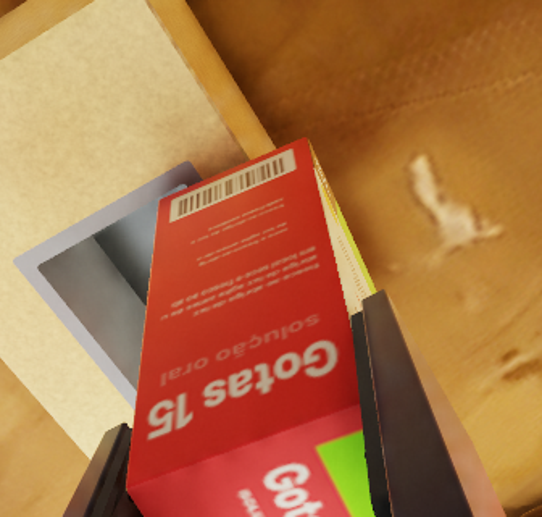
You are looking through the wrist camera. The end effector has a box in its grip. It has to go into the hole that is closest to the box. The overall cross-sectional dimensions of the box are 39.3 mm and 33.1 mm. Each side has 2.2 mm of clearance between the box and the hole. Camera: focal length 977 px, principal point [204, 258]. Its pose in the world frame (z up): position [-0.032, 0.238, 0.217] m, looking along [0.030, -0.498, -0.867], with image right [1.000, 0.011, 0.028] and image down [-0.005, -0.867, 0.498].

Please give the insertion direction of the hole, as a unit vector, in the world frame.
[0.00, 0.00, -1.00]
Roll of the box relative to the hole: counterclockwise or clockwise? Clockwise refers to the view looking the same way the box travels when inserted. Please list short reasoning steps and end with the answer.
Across its leading end, its midline runs from [198, 275] to [343, 215]
Matched to the hole, that would run from [202, 281] to [339, 209]
So it's rolled about 6° clockwise
=> clockwise
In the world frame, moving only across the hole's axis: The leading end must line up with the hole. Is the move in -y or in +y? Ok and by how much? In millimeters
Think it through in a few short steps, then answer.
Move right ≈ -23.4 mm, along [1.00, 0.08, 0.00]
Move away from the camera ≈ 13.0 mm, along [0.08, -1.00, 0.00]
y: -23.4 × 0.08 + 13.0 × -1.0 = -14.9 mm
=> 14.9 mm -y
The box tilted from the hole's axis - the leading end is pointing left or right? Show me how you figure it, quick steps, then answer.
Leading end at [269, 245]
50 mm back along its center line: [285, 385]
If it were straight, that would be at [295, 392]
The difference has a component of 9.9 px left
At about 6.05 px/mm, that's 9.9 / 6.05 = 1.6 mm
Its tail end leans asin(1.6 / 50) = 2° that way, so its leading end points right
=> right
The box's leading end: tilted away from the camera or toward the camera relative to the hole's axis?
away
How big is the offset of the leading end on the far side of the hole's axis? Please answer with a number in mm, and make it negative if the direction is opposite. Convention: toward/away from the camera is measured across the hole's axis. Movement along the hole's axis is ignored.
-13.0
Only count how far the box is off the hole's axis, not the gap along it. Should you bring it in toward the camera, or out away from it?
Out away from it
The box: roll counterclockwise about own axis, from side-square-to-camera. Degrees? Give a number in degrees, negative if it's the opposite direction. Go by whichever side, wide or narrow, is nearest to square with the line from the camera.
18
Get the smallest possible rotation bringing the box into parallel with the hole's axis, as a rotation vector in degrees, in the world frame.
[2, 2, 0]
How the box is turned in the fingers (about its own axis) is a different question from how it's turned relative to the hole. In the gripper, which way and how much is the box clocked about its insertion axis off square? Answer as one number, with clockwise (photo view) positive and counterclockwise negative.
6°
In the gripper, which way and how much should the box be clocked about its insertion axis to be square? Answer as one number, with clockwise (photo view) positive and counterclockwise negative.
-6°
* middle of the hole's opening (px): [164, 300]
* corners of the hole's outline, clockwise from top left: [35, 266], [184, 182], [286, 332], [146, 403]
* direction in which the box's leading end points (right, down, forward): [0.01, -0.47, 0.88]
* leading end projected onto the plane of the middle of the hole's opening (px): [268, 240]
